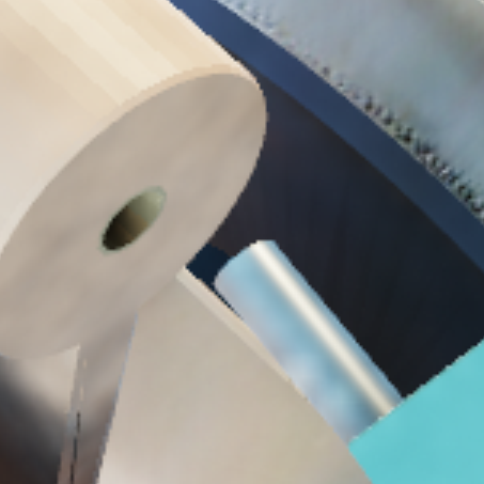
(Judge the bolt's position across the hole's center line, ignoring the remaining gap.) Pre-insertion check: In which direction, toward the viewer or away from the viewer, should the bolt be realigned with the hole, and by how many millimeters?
Away from the viewer, 7.5 mm
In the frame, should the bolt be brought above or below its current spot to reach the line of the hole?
Below
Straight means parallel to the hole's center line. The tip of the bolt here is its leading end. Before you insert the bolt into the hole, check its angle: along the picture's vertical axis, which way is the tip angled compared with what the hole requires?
Up
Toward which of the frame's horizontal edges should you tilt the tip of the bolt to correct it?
Toward the bottom edge
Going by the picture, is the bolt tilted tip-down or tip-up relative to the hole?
tip-up
